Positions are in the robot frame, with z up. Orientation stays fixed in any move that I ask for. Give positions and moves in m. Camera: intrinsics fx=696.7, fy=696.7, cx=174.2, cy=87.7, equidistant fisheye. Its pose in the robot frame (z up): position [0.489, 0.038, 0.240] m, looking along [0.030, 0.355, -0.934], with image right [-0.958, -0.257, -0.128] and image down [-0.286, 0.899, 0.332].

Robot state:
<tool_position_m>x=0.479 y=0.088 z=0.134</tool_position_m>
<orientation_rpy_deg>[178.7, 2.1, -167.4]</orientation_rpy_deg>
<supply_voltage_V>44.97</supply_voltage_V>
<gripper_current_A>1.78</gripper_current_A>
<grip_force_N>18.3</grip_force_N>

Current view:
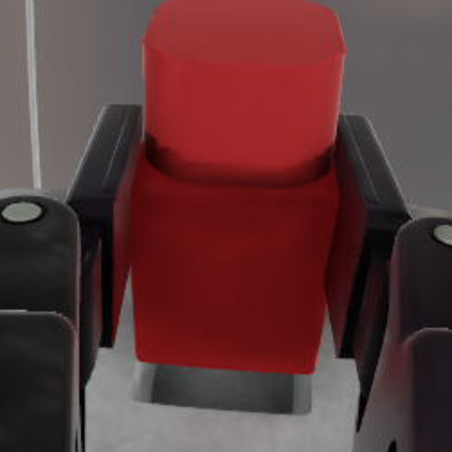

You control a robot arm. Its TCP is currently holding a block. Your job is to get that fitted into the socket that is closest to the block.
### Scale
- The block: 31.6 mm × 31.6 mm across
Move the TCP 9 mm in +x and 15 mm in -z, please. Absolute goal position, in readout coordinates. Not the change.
x=0.488 y=0.088 z=0.119

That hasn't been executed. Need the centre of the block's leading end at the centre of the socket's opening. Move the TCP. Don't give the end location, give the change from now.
x=-0.002 y=0.008 z=-0.002
